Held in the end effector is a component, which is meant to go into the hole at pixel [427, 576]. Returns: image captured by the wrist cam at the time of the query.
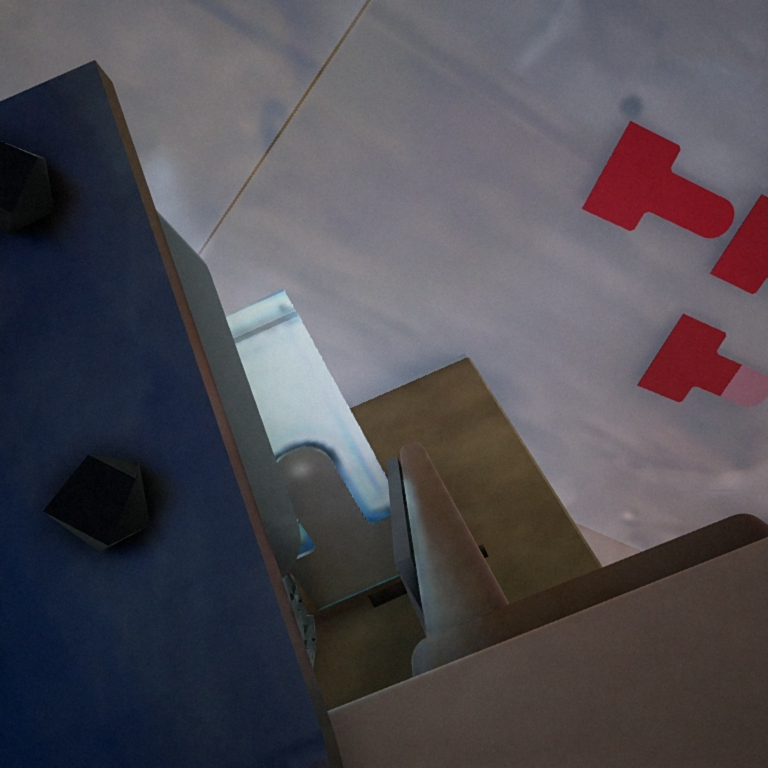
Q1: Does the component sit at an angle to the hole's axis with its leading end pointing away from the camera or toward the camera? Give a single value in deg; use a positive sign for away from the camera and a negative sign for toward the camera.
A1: 13
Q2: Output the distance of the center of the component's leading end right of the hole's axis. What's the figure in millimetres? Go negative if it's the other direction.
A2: -9.0
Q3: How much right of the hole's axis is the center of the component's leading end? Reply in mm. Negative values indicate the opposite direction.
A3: -9.0
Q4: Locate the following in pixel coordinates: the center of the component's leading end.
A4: [374, 583]
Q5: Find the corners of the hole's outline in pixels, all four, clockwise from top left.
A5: [367, 595], [482, 544], [488, 556], [370, 609]
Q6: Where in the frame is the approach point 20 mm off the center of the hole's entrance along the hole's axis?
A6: [385, 494]
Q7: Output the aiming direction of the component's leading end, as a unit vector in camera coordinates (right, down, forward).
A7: [0.33, 0.68, 0.65]
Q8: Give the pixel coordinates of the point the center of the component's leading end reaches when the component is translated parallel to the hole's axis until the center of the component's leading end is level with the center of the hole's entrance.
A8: [380, 595]
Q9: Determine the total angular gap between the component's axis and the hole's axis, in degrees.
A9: 13 degrees
